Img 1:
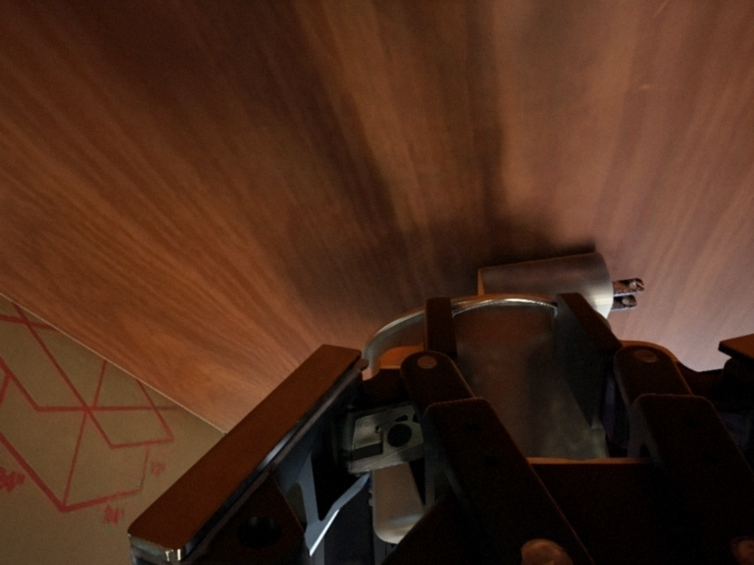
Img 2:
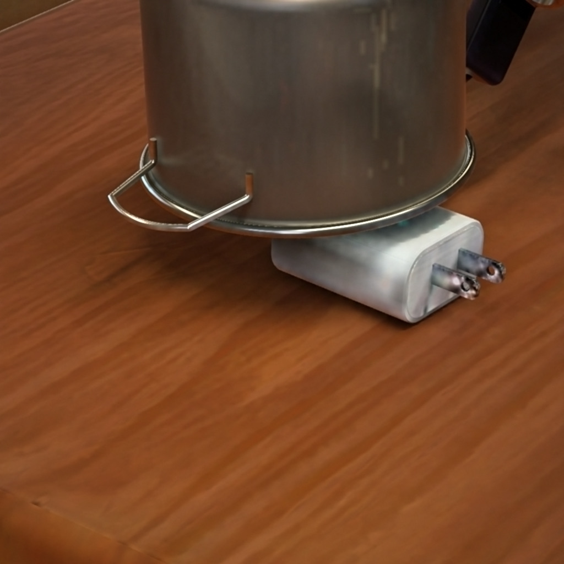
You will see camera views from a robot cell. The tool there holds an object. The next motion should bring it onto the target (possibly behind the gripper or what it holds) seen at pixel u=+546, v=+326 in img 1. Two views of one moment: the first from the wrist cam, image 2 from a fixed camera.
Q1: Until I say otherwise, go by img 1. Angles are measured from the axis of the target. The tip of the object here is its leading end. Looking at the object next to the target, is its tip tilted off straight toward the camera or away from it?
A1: Its tip is tilted off toward the camera.

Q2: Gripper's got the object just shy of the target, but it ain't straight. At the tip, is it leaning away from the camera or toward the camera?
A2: Toward

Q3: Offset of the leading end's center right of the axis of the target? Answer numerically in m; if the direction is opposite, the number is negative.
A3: -0.026

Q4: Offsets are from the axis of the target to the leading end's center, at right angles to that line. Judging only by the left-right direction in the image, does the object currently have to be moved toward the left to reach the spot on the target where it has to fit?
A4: No
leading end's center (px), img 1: (482, 348)
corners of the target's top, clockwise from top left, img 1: (486, 316), (615, 300), (600, 335), (485, 349)
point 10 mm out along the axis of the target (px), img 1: (552, 349)
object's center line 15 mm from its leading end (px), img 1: (487, 384)
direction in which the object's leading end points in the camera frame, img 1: [-0.02, -0.88, 0.48]
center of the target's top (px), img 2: (379, 208)
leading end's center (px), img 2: (307, 161)
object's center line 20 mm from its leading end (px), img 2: (305, 98)
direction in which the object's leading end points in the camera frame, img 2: [0.04, 0.88, 0.48]
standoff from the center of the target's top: 0.006 m
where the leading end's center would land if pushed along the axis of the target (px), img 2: (306, 180)
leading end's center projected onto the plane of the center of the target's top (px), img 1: (480, 334)

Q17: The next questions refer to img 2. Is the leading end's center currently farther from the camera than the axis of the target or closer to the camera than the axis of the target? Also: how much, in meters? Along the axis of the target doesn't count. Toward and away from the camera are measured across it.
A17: 0.015 m farther
